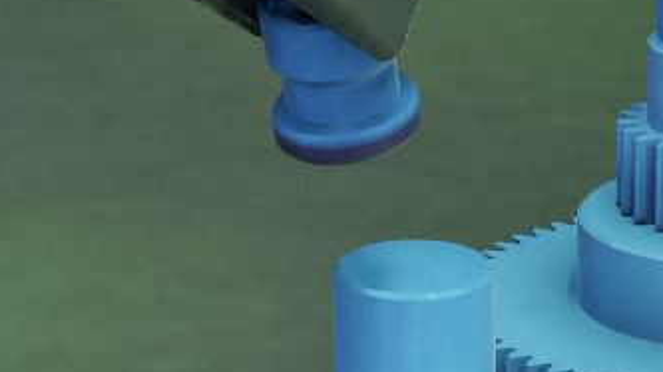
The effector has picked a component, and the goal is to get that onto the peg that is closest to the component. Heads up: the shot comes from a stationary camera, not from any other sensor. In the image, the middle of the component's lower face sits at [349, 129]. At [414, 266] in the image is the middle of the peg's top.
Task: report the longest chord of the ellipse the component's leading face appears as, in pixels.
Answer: 149 px
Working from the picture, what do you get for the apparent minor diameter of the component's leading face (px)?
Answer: 72 px
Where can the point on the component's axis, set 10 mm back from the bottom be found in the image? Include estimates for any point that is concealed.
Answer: [333, 39]
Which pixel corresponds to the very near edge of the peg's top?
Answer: [415, 295]
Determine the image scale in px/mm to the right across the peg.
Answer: 10.2
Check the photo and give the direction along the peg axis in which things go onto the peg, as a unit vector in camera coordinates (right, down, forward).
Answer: [0.02, 0.95, 0.31]
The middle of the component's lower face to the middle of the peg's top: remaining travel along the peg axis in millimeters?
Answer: 16 mm
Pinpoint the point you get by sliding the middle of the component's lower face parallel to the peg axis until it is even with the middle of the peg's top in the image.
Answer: [350, 288]
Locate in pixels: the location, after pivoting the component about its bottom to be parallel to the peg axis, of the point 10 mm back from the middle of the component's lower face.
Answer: [348, 31]
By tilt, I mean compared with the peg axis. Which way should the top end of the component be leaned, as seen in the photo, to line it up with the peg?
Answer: Right
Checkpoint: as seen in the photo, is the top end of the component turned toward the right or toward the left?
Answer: left
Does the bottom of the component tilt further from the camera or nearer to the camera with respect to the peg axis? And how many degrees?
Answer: Further, 10 degrees
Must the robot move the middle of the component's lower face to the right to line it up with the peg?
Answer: Yes
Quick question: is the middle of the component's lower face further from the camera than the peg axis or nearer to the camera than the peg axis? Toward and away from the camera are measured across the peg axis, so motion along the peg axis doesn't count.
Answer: Nearer
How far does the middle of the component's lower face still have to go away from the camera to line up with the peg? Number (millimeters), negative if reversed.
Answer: 6
